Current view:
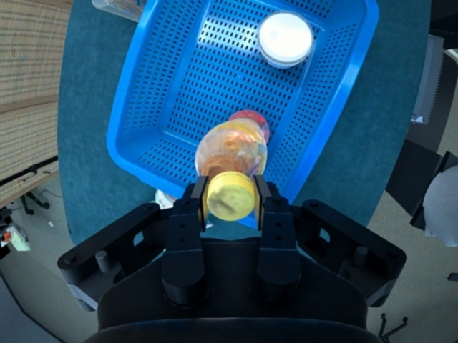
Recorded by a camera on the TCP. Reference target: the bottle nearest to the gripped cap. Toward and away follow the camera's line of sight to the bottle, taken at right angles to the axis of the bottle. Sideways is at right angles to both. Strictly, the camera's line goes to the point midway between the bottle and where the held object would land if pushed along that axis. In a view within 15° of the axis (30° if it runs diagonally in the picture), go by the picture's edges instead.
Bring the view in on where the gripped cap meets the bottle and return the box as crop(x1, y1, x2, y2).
crop(170, 110, 300, 240)
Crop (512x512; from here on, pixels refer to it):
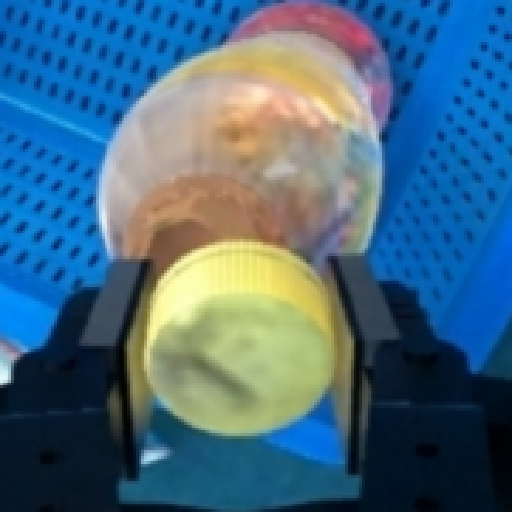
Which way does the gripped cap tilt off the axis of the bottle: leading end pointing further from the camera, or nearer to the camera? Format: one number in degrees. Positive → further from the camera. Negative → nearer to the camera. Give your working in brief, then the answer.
Leading end at (240, 318)
10 mm back along its center line: (241, 354)
If it were straight, that would be at (231, 344)
The difference has a component of 5.9 px further from the camera
At about 5.6 px/mm, that's 5.9 / 5.6 = 1.1 mm
Its tail end leans asin(1.1 / 10) = 6° that way, so its leading end points nearer to the camera
=> -6
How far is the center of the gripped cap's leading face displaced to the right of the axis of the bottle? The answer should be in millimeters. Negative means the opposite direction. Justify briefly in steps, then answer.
Leading end at (240, 318), bottle at (190, 277)
Gap along the axis ≈ 12.5 mm
Pushed straight on, it lands at (250, 289)
Its miss has a component of 60.0 px to the right
Scale that way ≈ 5.56 px/mm
Offset = 60.0 / 5.56 = 10.8 mm
=> 10.8
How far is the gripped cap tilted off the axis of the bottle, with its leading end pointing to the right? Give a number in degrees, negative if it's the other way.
-12
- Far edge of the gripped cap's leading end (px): (207, 383)
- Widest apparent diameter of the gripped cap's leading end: 182 px
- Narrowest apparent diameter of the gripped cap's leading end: 148 px
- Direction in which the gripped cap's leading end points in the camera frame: [-0.01, -0.50, 0.86]
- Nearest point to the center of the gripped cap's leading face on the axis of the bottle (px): (176, 304)
